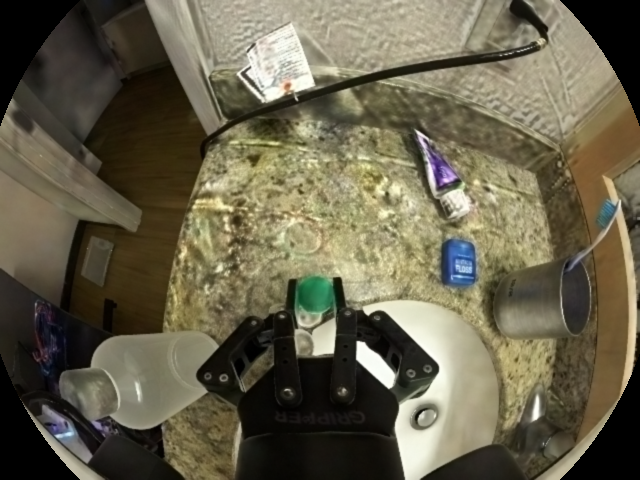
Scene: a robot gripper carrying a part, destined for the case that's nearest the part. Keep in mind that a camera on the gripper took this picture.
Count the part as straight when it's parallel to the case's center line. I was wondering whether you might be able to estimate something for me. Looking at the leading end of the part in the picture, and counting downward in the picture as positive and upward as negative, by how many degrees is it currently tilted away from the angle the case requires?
+8°

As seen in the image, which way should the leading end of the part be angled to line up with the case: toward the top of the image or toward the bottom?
top

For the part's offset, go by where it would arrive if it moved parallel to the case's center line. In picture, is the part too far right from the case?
Yes

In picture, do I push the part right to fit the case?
No

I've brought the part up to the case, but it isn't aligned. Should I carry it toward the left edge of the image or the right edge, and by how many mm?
The left edge, 6.3 mm

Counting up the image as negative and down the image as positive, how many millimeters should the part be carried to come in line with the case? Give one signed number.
+15.2 mm

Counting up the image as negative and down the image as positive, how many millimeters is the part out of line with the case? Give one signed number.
-15.2 mm

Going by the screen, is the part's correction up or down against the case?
The correction is down on the screen.
